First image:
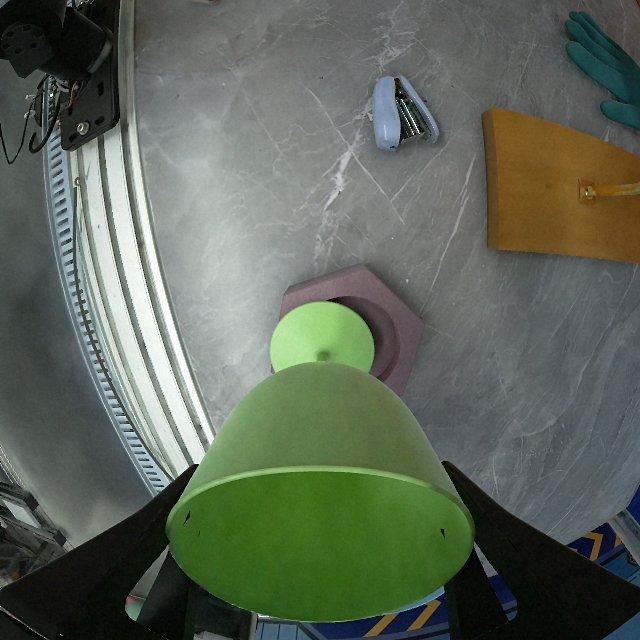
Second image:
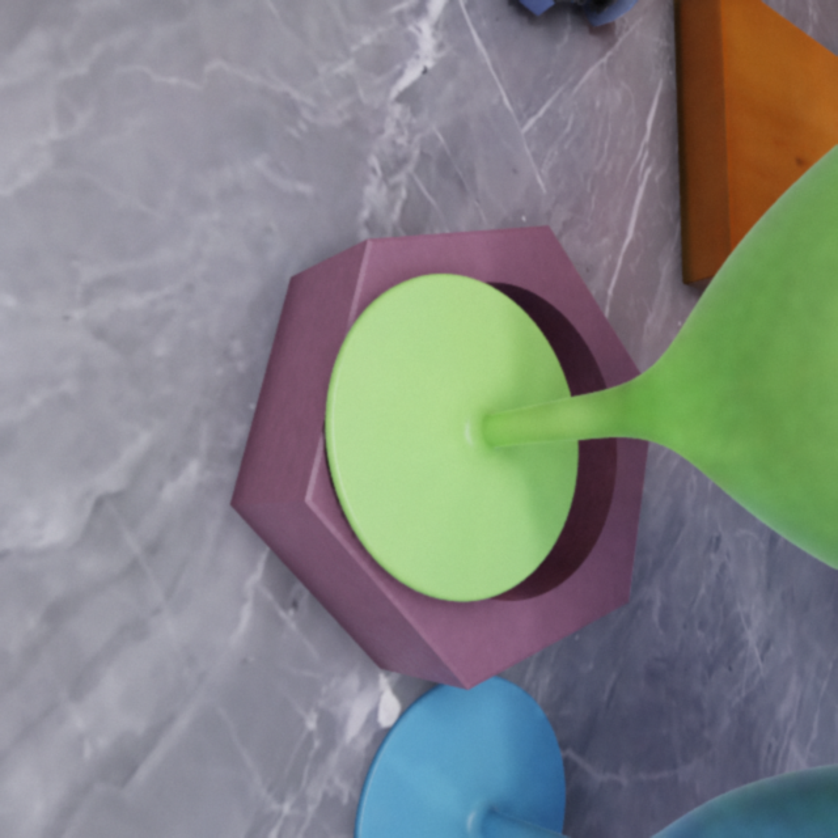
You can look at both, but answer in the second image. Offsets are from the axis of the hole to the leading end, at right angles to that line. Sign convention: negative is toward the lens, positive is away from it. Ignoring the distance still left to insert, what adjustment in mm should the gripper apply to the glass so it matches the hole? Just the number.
18.0
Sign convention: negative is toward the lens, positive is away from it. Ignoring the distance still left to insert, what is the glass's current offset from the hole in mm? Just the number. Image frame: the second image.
-18.0
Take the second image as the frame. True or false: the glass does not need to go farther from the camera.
False
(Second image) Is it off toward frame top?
Yes
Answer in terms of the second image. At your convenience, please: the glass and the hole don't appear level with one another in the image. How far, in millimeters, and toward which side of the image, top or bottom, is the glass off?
Toward the top, 2.4 mm
